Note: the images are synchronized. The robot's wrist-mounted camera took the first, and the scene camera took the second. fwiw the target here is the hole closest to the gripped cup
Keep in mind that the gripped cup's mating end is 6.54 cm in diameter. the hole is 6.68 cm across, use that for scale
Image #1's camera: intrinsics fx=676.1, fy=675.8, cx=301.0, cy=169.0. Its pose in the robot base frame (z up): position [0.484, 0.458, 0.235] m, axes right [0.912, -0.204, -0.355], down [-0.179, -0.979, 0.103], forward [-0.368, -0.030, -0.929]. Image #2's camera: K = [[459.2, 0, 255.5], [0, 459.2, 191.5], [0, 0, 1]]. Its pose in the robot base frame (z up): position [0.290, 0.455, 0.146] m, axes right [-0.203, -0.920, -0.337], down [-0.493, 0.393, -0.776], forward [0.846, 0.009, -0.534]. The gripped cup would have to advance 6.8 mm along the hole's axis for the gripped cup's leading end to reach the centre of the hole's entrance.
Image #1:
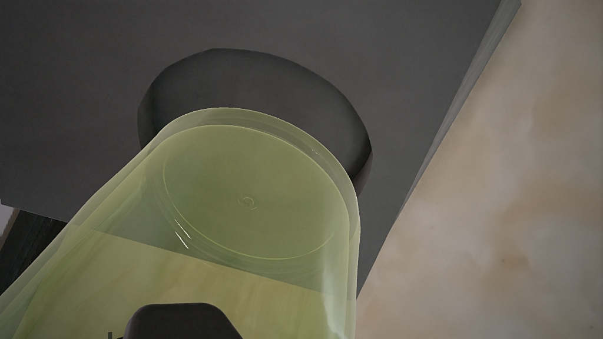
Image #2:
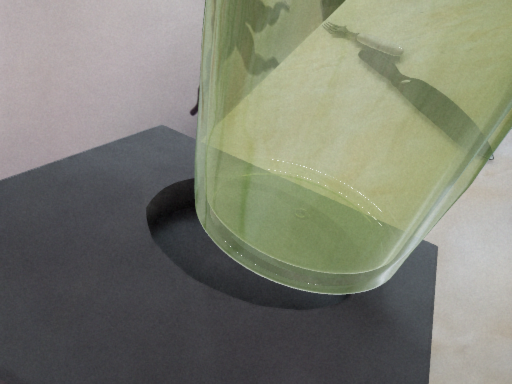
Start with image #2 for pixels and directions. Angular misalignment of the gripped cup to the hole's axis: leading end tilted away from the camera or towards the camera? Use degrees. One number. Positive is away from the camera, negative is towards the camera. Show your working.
If it were straight, the gripped cup would be seen about 62° from end-on
It's seen about 58° from end-on
Its rear end leans 62 - 58 = 4° towards the camera, so its leading end points away from the camera
Answer: 4
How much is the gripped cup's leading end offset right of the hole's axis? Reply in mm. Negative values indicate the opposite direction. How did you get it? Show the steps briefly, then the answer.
Leading end at (297, 221), hole at (258, 230)
Gap along the axis ≈ 6.8 mm
Pushed straight in, it lands at (290, 240)
Its miss has a component of 33.3 px right
Scale that way ≈ 3.29 px/mm
Offset = 33.3 / 3.29 = 10.1 mm
Answer: 10.1
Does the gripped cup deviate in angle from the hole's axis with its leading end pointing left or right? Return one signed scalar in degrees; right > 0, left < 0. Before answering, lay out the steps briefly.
Leading end at (297, 221)
50 mm back along its center line: (357, 58)
If it were straight, that would be at (359, 56)
The difference has a component of 2.2 px left
At about 4.06 px/mm, that's 2.2 / 4.06 = 0.5 mm
Its rear end leans asin(0.5 / 50) = 1° that way, so its leading end points right
Answer: 1
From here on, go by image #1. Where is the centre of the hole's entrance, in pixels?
(252, 151)
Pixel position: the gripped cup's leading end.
(251, 193)
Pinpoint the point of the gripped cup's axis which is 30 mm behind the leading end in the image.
(217, 273)
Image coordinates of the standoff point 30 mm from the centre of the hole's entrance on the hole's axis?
(226, 228)
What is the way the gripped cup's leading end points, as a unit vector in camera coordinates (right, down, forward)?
[0.24, -0.64, 0.73]
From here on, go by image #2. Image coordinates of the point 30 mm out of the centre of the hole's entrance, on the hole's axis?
(288, 141)
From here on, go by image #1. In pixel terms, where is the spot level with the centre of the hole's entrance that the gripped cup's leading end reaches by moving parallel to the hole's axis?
(256, 177)
